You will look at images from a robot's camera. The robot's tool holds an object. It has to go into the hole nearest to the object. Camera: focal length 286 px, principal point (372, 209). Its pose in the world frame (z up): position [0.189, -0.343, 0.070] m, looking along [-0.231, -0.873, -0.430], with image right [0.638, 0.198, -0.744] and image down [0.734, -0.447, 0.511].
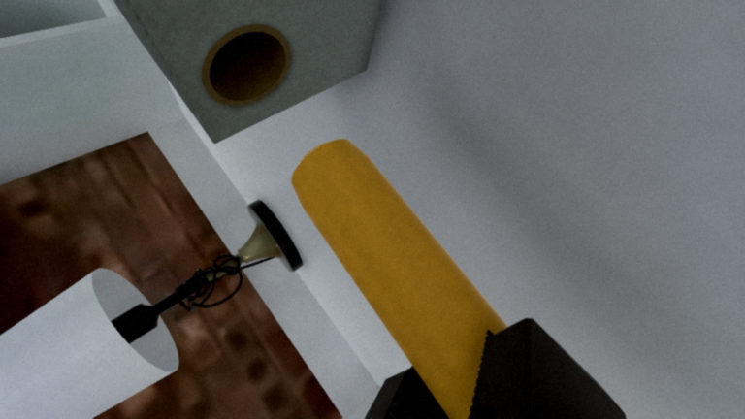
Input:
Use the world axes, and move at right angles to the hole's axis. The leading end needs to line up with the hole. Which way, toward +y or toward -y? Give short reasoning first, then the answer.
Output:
Move to the right ≈ 0.1 mm, along [0.05, 0.39, -0.92]
Move further from the camera ≈ 3.1 mm, along [-0.11, -0.91, -0.40]
y: 0.1 × 0.39 + 3.1 × -0.91 = -2.8 mm
So: -y
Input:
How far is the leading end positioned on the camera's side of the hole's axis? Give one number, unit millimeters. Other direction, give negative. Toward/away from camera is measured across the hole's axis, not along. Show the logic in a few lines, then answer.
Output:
Leading end at (317, 158), hole at (250, 69)
Gap along the axis ≈ 29.8 mm
Pushed straight in, it lands at (243, 61)
Its miss has a component of 10.1 px nearer to the camera
Scale that way ≈ 3.25 px/mm
Offset = 10.1 / 3.25 = 3.1 mm
So: 3.1
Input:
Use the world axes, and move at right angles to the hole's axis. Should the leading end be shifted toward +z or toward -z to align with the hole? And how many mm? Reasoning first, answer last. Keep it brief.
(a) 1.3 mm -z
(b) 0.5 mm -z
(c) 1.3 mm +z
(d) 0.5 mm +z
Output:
Move to the right ≈ 0.1 mm, along [0.05, 0.39, -0.92]
Move further from the camera ≈ 3.1 mm, along [-0.11, -0.91, -0.40]
z: 0.1 × -0.92 + 3.1 × -0.4 = -1.3 mm
So: a
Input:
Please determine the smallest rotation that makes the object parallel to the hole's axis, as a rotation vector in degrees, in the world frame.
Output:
[0, 2, -3]
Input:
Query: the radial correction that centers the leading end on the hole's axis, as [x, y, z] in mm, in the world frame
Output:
[-0.3, -2.8, -1.3]
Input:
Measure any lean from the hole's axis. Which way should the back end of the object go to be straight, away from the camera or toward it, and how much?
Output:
Away from the camera, 4 degrees.
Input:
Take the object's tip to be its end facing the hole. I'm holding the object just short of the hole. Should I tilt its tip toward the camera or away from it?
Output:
Toward the camera.
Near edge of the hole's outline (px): (228, 41)
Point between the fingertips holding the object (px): (482, 366)
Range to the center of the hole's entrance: 8.4 cm
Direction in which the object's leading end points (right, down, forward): [-0.60, -0.78, 0.19]
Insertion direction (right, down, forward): [-0.61, -0.78, 0.12]
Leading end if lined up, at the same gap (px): (321, 161)
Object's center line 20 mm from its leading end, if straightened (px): (372, 229)
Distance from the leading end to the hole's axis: 3.1 mm
